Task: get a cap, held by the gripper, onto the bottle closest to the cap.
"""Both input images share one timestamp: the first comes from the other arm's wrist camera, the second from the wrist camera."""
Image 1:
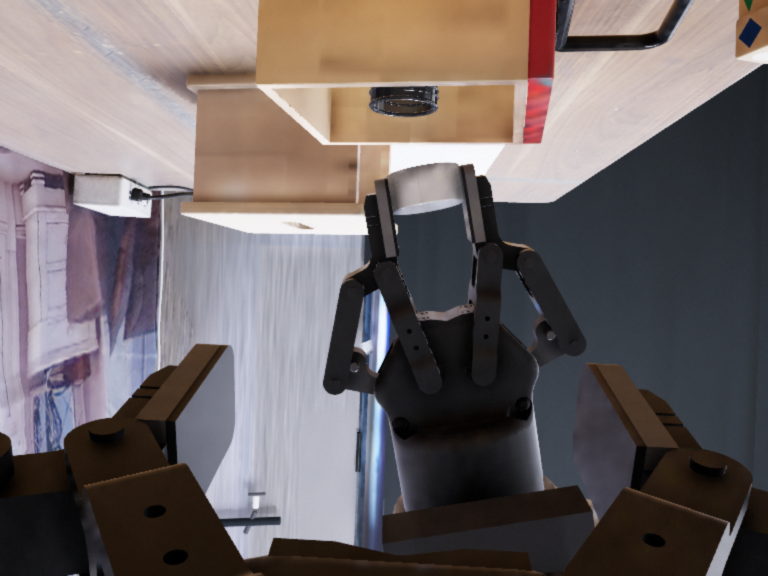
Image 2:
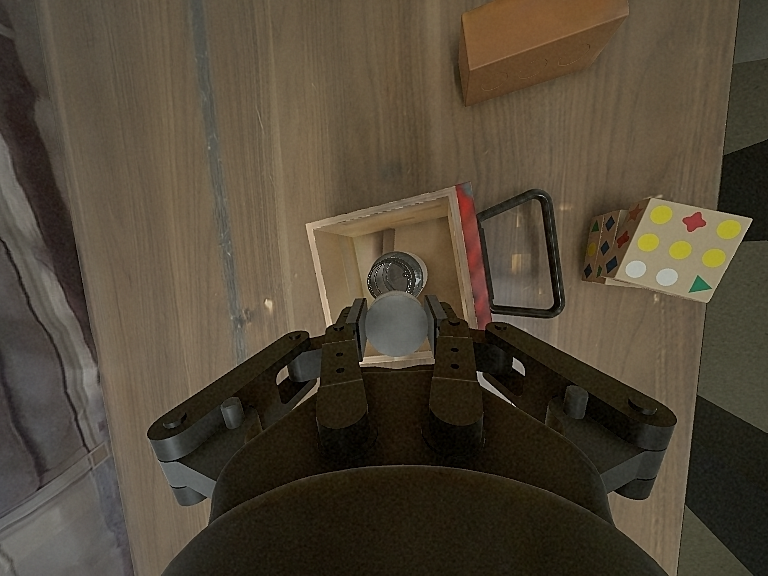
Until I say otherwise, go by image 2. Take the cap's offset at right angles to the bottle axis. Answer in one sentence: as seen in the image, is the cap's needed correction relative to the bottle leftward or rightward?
Its needed correction is leftward.
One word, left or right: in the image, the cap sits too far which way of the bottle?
right
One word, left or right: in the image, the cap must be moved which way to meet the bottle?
left
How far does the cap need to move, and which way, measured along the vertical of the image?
20.3 mm toward the top
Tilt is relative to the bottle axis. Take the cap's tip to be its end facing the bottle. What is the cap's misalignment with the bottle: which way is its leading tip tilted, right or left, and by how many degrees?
Left, 11 degrees
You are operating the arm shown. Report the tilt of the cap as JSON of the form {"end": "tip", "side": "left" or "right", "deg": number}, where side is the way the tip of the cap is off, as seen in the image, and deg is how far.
{"end": "tip", "side": "left", "deg": 11}
